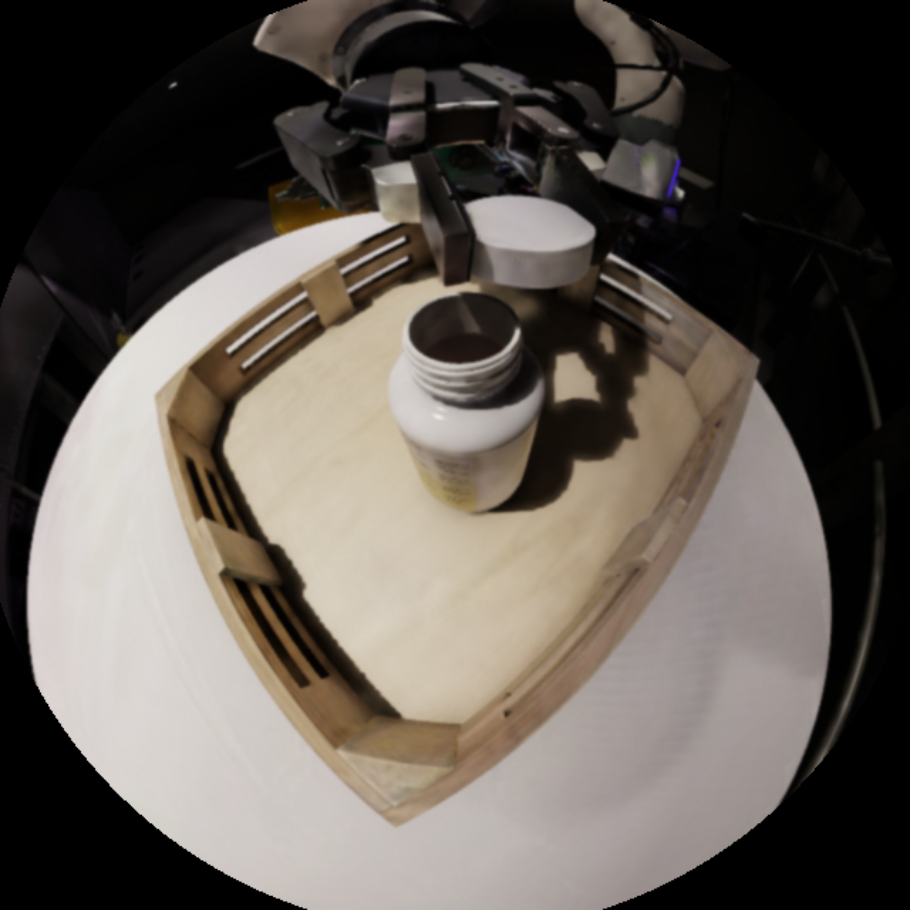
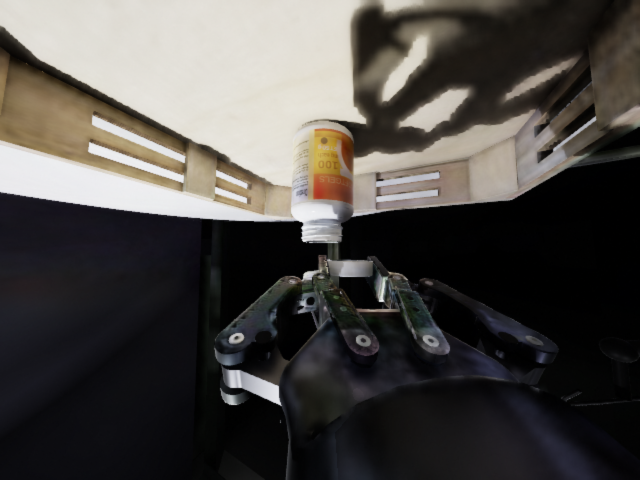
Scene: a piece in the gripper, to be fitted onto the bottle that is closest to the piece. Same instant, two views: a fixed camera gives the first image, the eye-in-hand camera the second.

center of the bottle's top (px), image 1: (461, 324)
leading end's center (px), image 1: (522, 251)
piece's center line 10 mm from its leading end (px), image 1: (523, 222)
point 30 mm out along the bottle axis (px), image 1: (454, 232)
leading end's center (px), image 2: (348, 260)
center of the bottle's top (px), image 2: (321, 241)
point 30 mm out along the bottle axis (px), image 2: (321, 275)
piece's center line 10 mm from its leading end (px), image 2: (348, 272)
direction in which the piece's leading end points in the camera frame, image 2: [0.02, -1.00, 0.07]
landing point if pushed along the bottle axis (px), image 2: (348, 241)
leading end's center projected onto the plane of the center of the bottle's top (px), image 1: (519, 294)
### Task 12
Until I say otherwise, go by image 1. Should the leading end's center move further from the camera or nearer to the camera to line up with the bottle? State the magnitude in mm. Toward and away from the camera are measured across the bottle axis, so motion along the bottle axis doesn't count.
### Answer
16.6 mm nearer
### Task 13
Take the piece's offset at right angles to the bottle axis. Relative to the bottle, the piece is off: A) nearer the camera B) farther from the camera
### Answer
B
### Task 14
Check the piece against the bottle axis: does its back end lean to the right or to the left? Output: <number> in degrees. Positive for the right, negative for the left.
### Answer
0
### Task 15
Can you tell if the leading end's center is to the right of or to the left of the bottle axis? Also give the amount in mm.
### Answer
17.4 mm right
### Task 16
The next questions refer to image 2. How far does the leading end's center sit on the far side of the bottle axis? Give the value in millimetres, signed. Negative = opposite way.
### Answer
-6.8
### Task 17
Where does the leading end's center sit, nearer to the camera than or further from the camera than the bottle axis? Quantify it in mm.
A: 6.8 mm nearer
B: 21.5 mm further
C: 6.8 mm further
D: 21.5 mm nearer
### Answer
A
